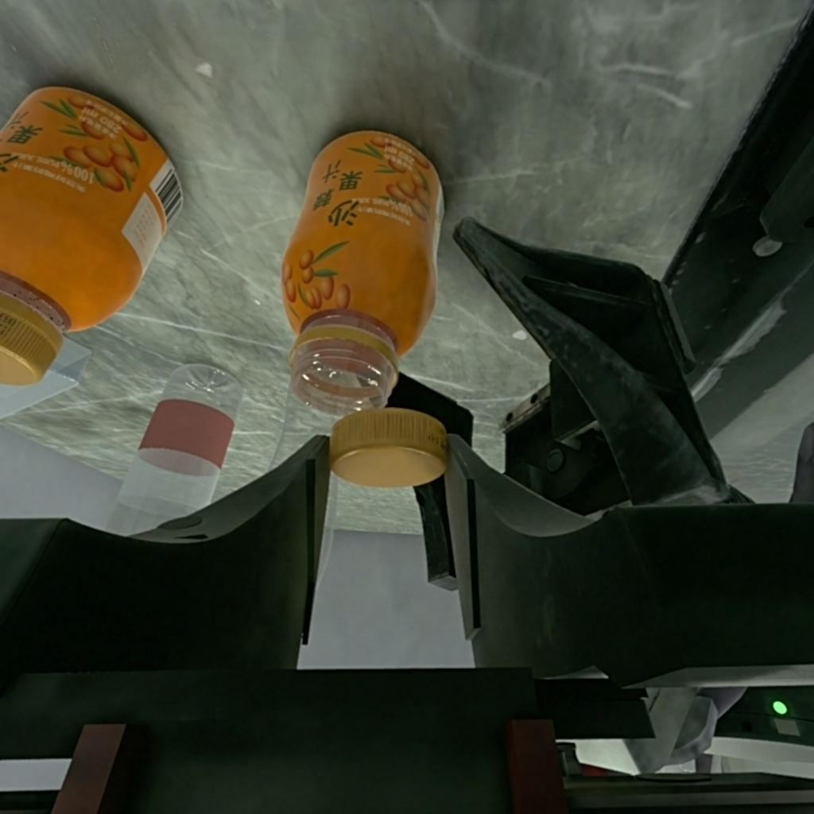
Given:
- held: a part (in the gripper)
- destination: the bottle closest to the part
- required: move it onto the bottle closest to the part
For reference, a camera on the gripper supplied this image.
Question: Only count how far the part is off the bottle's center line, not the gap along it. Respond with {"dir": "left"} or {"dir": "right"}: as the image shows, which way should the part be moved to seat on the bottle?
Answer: {"dir": "left"}
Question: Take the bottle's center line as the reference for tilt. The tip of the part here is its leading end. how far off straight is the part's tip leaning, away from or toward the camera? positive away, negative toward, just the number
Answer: +2°
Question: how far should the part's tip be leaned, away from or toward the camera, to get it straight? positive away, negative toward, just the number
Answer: -2°
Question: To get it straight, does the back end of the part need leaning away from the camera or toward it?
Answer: Away from the camera
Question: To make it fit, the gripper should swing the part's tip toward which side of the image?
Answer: Right
